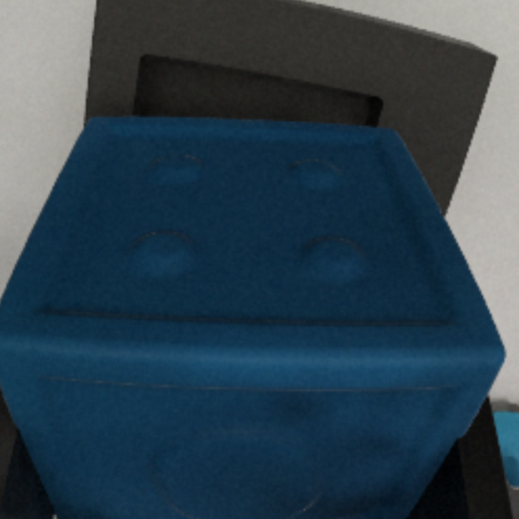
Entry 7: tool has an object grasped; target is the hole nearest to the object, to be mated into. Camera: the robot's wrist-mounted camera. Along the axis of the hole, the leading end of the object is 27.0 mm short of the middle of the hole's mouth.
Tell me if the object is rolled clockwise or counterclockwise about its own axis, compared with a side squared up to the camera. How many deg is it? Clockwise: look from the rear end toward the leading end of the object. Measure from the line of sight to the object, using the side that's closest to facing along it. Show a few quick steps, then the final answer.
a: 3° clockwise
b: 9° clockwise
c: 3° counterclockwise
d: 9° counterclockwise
Across its leading end, its midline runs from (98, 236) to (372, 246)
Square to the camera, that would run from (99, 241) to (373, 241)
So it's rolled about 3° clockwise
Answer: a
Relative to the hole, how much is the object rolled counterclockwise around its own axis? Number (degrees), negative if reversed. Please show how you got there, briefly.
Across its leading end, its midline runs from (98, 236) to (372, 246)
Matched to the hole, that would run from (98, 221) to (367, 260)
So it's rolled about 8° counterclockwise
Answer: +8
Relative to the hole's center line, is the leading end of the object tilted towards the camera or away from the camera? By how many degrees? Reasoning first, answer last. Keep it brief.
If it were straight, the object would be seen about 30° from end-on
It's seen about 37° from end-on
Its rear end leans 37 - 30 = 7° away from the camera, so its leading end points towards the camera
Answer: towards, 7°
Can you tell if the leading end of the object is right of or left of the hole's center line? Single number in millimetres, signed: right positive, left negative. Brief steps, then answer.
Leading end at (236, 242), hole at (241, 185)
Gap along the axis ≈ 27.0 mm
Pushed straight in, it lands at (239, 186)
Its miss has a component of 2.2 px left
Scale that way ≈ 4.17 px/mm
Offset = 2.2 / 4.17 = 0.5 mm
Answer: -0.5
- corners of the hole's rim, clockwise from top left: (139, 52), (385, 98), (325, 298), (116, 262)
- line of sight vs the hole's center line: 24°
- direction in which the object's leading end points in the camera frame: [0.02, -0.58, 0.81]
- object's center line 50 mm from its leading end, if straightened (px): (225, 438)
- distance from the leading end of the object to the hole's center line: 0.6 mm
